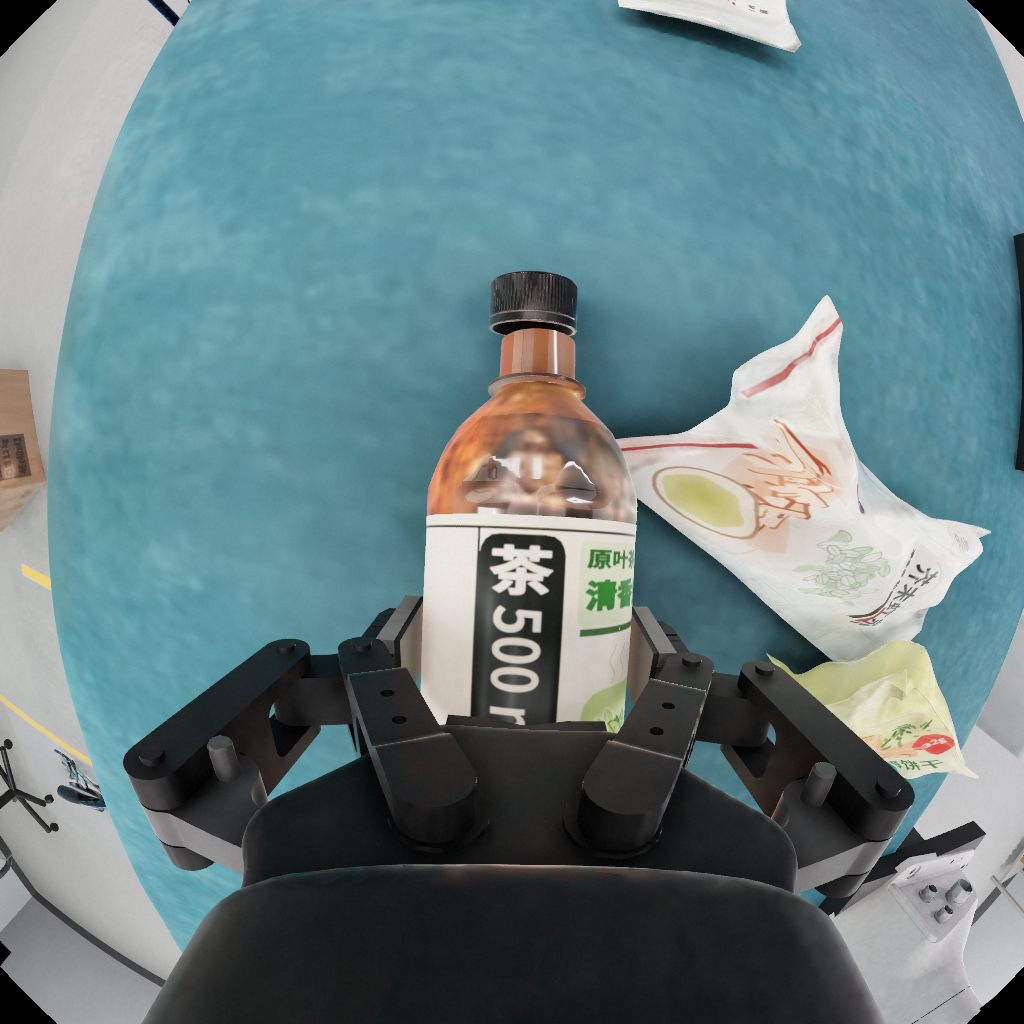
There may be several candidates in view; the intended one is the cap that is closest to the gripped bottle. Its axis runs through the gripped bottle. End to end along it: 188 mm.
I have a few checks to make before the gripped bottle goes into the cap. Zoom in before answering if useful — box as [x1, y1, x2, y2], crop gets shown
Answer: [340, 280, 720, 660]
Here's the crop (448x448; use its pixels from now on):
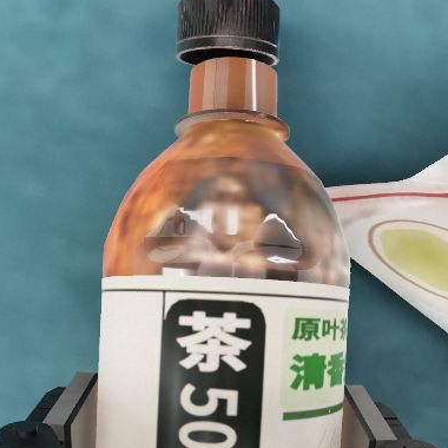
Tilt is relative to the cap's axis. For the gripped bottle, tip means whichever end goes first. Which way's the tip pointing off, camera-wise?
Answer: Away from the camera.
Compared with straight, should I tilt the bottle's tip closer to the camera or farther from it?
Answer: Closer to the camera.
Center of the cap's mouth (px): (227, 59)
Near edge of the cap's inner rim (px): (227, 48)
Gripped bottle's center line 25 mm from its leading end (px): (231, 158)
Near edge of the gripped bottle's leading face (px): (234, 57)
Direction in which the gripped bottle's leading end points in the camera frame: [0.05, -1.00, 0.07]
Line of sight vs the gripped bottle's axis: 65°
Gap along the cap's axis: 4.8 mm
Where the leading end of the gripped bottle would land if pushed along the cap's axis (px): (234, 60)
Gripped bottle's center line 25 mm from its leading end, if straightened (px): (230, 161)
